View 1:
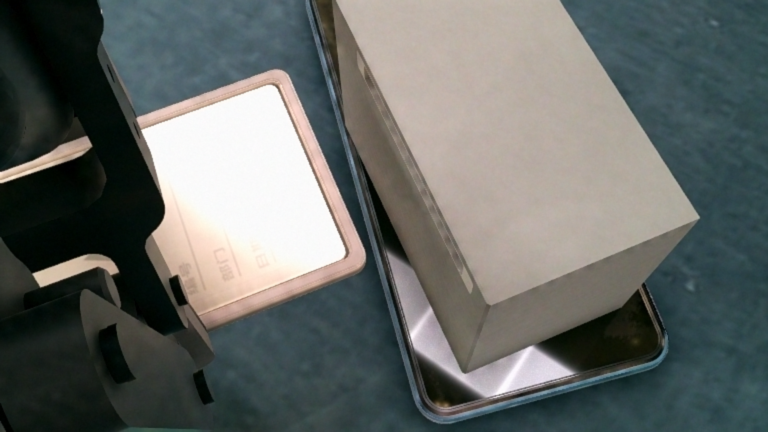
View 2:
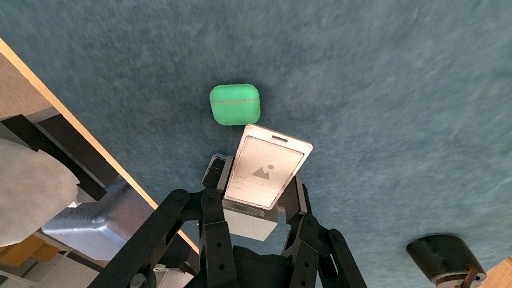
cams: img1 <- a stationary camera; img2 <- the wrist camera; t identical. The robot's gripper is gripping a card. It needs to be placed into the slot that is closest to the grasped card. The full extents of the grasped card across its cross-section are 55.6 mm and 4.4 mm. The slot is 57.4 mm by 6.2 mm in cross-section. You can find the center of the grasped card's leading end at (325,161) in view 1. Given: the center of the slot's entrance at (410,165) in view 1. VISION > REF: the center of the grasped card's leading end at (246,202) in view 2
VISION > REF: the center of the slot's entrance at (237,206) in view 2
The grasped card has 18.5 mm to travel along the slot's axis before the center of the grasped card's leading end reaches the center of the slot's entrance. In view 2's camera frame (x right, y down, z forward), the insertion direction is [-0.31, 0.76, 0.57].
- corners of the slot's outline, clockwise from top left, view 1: (363,64), (463,266), (461,276), (364,78)
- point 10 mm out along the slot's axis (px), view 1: (371,180)
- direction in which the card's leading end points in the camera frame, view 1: [0.92, -0.36, 0.13]
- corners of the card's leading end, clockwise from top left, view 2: (223,194), (269,206), (269,210), (222,198)
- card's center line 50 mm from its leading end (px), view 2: (262,172)
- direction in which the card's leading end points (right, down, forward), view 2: [-0.31, 0.77, 0.56]
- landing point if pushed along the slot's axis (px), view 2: (242,211)
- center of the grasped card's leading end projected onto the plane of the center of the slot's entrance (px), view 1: (399,134)

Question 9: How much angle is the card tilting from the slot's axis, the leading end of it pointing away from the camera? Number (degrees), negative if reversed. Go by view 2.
-1

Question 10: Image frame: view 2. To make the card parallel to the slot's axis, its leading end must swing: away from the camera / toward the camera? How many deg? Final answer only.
away, 1°

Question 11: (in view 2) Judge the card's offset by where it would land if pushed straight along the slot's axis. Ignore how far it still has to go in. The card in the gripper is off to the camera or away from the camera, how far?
To the camera, 2.2 mm.

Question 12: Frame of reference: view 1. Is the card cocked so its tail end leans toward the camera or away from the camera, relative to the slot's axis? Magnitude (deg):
away, 1°
